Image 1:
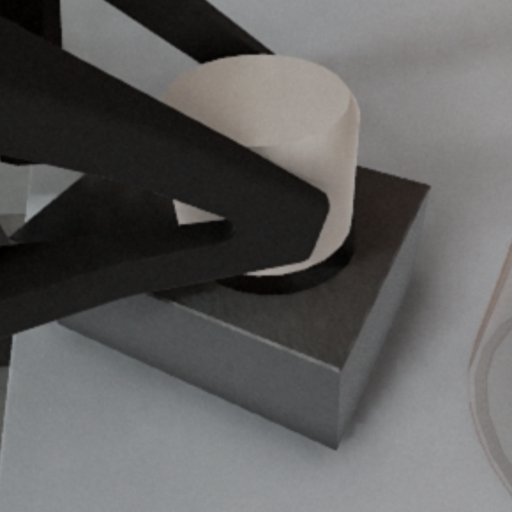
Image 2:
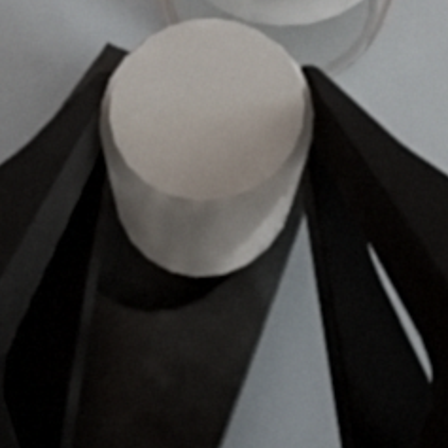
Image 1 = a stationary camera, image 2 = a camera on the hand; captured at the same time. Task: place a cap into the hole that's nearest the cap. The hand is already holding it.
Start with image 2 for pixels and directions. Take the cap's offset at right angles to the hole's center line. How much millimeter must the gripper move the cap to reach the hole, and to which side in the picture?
9 mm to the left
